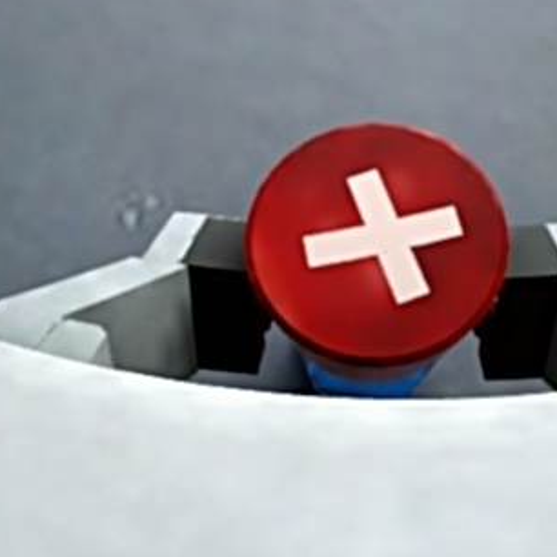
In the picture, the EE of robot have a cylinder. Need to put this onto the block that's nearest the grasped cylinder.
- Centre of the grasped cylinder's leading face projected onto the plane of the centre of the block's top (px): (361, 317)
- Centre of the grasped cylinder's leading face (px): (373, 290)
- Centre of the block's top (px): (372, 329)
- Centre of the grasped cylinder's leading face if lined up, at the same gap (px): (387, 305)

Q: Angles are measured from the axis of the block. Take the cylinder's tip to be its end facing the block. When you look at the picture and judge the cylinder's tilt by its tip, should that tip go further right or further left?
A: The tip should go further left.

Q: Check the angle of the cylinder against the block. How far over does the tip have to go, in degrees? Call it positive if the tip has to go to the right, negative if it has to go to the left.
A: -4°

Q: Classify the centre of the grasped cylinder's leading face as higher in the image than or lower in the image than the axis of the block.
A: Higher

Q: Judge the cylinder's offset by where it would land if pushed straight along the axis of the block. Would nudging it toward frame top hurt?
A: Yes
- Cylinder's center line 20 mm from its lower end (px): (375, 258)

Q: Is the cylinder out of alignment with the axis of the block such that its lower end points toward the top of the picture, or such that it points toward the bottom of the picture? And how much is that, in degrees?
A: 1° down
